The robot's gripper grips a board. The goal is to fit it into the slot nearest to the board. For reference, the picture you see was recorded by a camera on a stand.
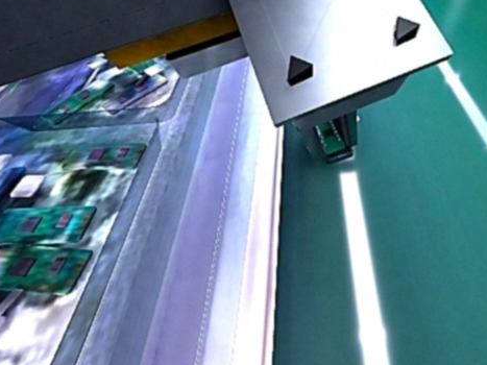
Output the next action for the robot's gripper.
Tilt the board's upper end 12 degrees to the right, pivoting on its leading end. Shift the board 1.6 mm to the right and 3.1 mm further from the camera. Then push it straight in.
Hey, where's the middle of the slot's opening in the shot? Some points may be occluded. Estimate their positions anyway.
(329, 132)
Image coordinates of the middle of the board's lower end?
(326, 130)
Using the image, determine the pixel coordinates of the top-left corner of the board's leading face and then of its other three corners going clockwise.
(309, 116), (327, 109), (346, 147), (326, 155)
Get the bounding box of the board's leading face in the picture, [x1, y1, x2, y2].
[309, 109, 346, 155]
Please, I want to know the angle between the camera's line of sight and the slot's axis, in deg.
38
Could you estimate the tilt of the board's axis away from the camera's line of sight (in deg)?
39
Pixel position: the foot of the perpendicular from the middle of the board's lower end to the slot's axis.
(330, 126)
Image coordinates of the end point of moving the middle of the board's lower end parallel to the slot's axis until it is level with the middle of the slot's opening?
(326, 137)
